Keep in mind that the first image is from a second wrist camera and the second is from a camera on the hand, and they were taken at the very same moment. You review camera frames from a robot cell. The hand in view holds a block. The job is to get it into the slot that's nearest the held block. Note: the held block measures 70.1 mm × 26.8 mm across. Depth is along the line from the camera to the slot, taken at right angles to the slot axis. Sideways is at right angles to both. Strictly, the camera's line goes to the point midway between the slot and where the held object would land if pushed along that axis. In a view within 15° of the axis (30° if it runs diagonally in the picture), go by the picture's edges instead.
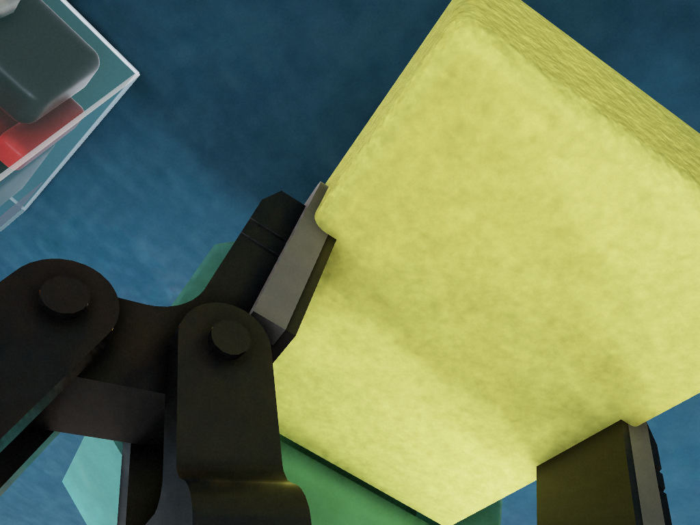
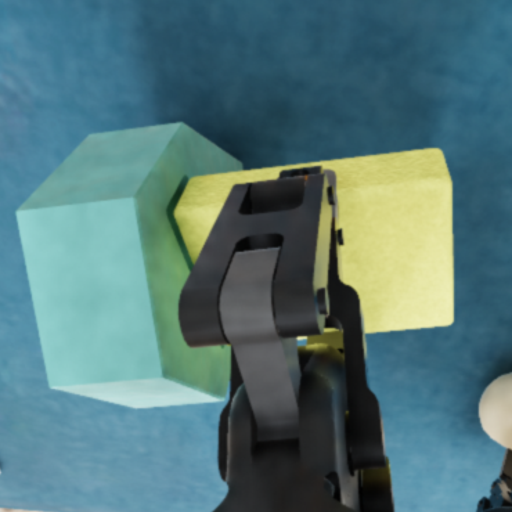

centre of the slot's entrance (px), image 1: (342,417)
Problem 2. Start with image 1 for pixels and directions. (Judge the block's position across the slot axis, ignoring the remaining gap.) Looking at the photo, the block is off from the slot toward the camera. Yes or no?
Yes
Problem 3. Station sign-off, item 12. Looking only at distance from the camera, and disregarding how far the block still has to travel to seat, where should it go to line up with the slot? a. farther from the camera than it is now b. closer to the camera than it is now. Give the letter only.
a
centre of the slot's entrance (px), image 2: (205,265)
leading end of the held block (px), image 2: (207,266)
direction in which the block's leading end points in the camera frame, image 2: [-0.99, 0.10, 0.07]
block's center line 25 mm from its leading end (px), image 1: (393,369)
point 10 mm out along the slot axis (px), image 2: (228,263)
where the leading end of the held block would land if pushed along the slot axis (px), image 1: (336,421)
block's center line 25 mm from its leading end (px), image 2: (267,260)
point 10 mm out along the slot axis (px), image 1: (361,399)
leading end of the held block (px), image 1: (339,418)
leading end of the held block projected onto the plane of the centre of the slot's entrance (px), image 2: (203,266)
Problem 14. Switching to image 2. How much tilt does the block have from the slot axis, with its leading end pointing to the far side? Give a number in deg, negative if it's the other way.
-1
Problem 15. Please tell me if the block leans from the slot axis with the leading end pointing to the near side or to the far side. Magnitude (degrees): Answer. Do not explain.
1° to the near side
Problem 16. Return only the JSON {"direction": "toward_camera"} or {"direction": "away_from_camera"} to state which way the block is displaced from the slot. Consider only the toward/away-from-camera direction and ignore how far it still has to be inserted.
{"direction": "toward_camera"}
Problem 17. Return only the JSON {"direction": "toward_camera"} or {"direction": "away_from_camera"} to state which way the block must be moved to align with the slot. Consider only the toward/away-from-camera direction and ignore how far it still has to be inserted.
{"direction": "away_from_camera"}
